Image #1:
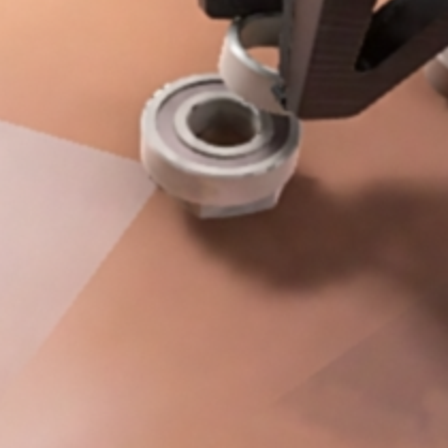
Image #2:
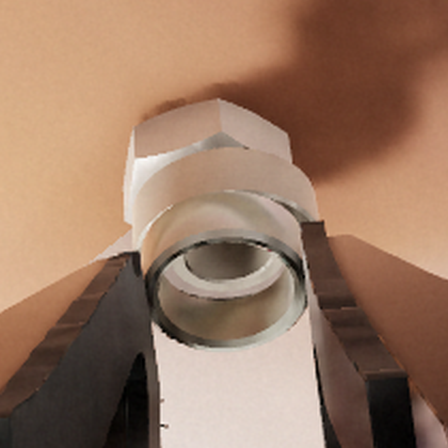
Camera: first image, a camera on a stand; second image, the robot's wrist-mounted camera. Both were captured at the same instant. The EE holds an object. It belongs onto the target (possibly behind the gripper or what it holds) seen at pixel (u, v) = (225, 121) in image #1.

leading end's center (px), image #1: (281, 79)
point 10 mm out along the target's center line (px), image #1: (229, 72)
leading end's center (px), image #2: (223, 249)
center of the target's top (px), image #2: (229, 256)
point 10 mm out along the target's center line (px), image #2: (235, 328)
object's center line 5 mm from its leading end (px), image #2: (226, 282)
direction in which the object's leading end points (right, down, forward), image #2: [-0.06, -0.57, 0.82]
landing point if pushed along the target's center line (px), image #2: (220, 209)
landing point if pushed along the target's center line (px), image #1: (277, 105)

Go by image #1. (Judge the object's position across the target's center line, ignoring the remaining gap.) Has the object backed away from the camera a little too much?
Yes

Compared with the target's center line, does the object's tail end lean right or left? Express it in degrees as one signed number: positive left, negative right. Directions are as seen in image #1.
-7

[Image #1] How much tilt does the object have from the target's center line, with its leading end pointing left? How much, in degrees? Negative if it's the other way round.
7

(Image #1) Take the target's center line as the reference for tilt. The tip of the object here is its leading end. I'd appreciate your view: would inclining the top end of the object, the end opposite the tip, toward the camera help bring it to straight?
Yes

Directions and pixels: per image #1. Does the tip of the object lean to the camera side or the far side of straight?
It leans to the camera side, by 5°.

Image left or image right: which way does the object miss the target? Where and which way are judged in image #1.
Image right

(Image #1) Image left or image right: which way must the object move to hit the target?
Image left
